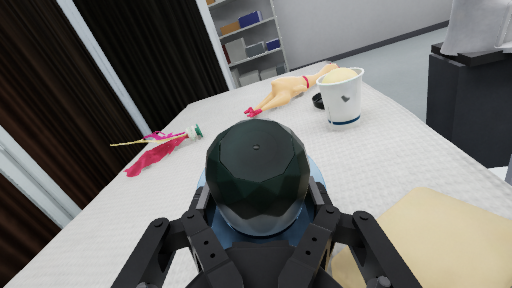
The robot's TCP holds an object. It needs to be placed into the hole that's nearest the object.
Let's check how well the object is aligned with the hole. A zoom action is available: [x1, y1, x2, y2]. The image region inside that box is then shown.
[170, 110, 340, 280]
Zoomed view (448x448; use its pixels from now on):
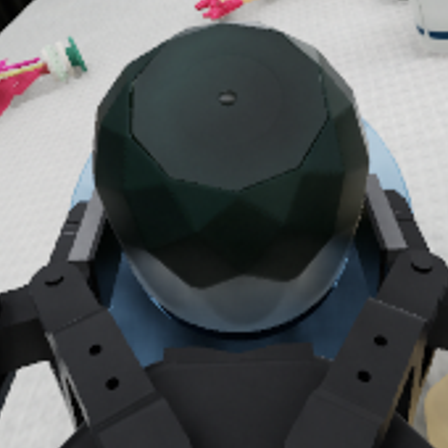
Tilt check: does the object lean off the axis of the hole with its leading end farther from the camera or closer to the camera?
Closer
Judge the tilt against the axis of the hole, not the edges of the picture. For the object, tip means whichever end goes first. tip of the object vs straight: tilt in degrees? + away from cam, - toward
-5.9°
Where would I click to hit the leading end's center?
(236, 207)
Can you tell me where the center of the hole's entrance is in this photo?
(238, 218)
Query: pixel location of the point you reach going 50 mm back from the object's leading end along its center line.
(229, 132)
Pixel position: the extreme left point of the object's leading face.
(120, 222)
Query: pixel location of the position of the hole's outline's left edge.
(126, 232)
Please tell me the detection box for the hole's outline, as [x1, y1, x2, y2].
[127, 116, 350, 341]
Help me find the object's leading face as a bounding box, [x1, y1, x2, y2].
[121, 108, 354, 332]
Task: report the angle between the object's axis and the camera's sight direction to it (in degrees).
22.1°
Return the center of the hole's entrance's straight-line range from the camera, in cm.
19.9 cm
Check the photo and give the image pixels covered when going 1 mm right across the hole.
2.9
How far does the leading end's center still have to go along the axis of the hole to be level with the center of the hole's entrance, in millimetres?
Hard to tell at this size: about 0 to 17 mm. A closer look would help.
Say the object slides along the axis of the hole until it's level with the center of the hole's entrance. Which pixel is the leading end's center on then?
(237, 216)
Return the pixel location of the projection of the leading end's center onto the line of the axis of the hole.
(237, 210)
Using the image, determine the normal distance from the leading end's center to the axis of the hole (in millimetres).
0.8 mm
